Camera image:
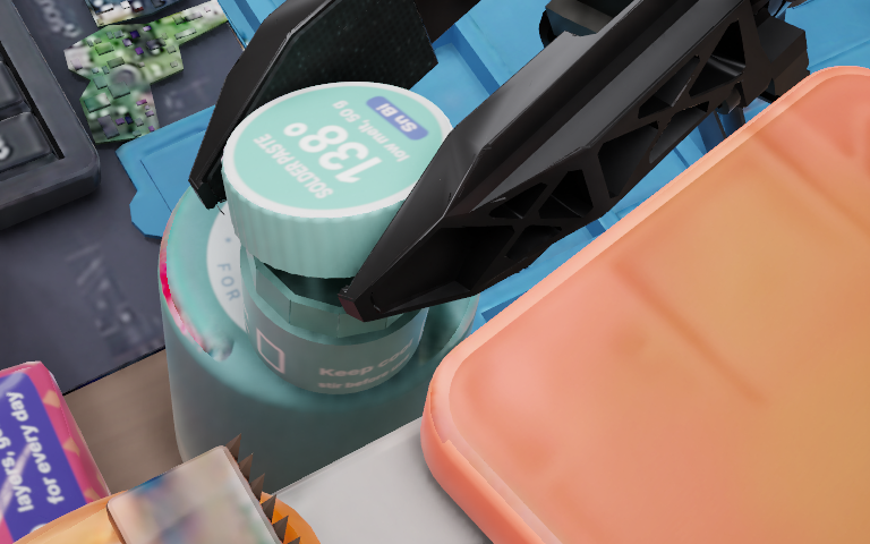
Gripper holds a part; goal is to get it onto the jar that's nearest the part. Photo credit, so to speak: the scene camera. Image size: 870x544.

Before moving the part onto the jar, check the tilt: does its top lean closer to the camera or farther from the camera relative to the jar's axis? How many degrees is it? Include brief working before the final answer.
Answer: Bottom at [346, 204]
10 mm back along its center line: [339, 155]
If it were straight, that would be at [349, 171]
The difference has a component of 17.3 px farther from the camera
At about 5.21 px/mm, that's 17.3 / 5.21 = 3.3 mm
Its top leans asin(3.3 / 10) = 19° that way, so its bottom points closer to the camera
Answer: Farther, 19°
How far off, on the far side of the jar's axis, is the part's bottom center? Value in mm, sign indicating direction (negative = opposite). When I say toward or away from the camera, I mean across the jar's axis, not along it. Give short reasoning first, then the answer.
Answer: Bottom at [346, 204], jar at [342, 230]
Gap along the axis ≈ 8.5 mm
Pushed straight on, it lands at [343, 231]
Its miss has a component of 1.3 px closer to the camera
Scale that way ≈ 5.05 px/mm
Offset = 1.3 / 5.05 = 0.3 mm
Answer: -0.3
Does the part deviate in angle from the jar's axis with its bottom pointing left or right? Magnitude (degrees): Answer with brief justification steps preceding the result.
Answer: Bottom at [346, 204]
10 mm back along its center line: [339, 155]
If it were straight, that would be at [349, 171]
The difference has a component of 11.4 px left
At about 6.26 px/mm, that's 11.4 / 6.26 = 1.8 mm
Its top leans asin(1.8 / 10) = 10° that way, so its bottom points right
Answer: Right, 10°
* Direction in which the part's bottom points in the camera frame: [0.07, 0.76, 0.65]
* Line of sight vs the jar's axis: 31°
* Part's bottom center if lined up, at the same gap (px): [344, 203]
